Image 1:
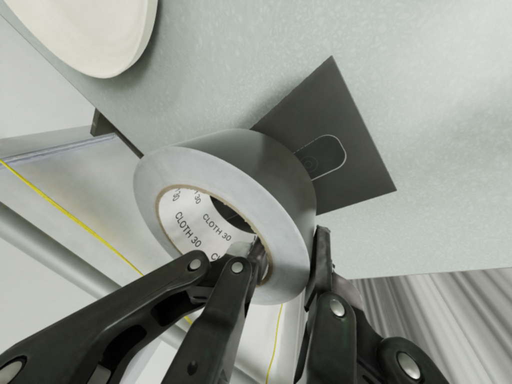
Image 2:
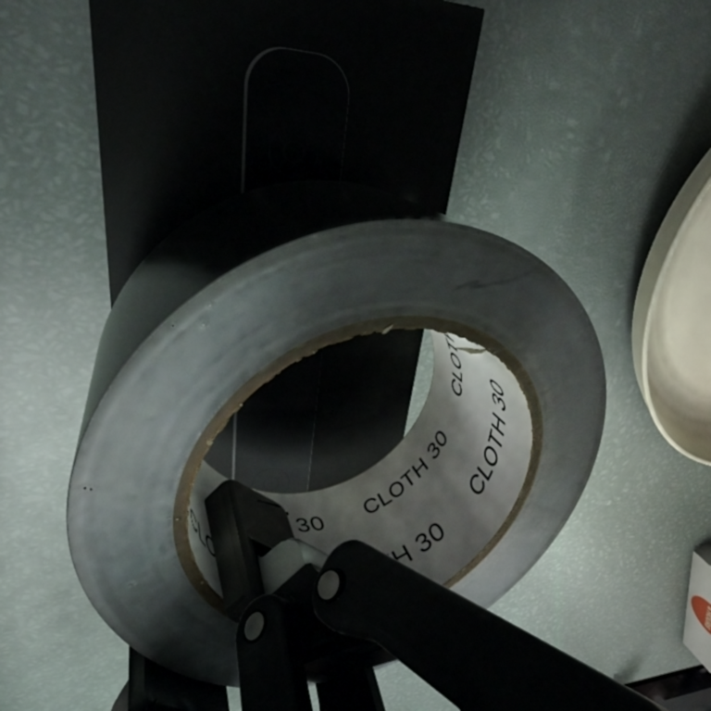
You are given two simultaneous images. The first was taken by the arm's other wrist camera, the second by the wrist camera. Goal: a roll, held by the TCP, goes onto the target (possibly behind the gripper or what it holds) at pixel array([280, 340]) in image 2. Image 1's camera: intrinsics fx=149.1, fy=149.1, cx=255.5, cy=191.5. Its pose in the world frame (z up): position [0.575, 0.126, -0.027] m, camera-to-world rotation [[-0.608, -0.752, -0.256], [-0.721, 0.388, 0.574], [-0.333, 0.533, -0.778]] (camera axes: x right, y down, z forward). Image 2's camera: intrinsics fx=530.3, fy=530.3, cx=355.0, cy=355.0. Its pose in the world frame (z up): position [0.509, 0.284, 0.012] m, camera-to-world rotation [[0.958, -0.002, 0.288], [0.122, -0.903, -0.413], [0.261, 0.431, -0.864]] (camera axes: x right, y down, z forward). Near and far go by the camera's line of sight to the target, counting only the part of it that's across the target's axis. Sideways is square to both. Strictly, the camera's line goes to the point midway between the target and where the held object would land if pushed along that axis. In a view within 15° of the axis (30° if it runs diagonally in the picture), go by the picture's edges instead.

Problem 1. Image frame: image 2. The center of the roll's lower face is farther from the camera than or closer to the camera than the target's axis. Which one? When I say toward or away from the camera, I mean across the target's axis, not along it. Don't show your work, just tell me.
farther
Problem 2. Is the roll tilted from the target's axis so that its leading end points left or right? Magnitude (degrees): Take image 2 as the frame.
4° left
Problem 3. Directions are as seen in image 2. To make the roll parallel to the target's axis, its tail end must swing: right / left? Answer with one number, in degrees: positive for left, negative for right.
+4
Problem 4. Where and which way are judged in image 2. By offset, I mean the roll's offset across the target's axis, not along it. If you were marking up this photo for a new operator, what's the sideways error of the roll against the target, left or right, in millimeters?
Right, 5.0 mm
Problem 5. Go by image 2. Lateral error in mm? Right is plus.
5.0 mm
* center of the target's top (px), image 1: (256, 192)
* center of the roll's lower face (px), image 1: (244, 200)
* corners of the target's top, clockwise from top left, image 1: (178, 193), (332, 52), (399, 191), (228, 243)
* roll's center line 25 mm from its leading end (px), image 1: (229, 218)
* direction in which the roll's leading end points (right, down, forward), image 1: [0.38, -0.49, 0.79]
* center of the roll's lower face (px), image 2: (315, 386)
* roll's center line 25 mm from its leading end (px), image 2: (341, 433)
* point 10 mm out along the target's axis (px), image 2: (285, 353)
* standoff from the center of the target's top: 24.9 mm
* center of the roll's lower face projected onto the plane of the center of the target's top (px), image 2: (300, 350)
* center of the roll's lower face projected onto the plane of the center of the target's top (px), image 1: (254, 185)
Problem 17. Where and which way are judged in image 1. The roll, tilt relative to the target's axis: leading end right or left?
right
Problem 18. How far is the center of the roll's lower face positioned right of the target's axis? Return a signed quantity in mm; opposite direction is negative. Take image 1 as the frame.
-5.0
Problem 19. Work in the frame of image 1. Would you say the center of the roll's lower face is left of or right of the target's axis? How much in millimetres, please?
5.0 mm left
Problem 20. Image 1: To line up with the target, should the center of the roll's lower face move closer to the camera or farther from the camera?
farther
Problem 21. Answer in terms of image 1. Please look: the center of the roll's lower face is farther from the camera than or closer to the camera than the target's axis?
closer
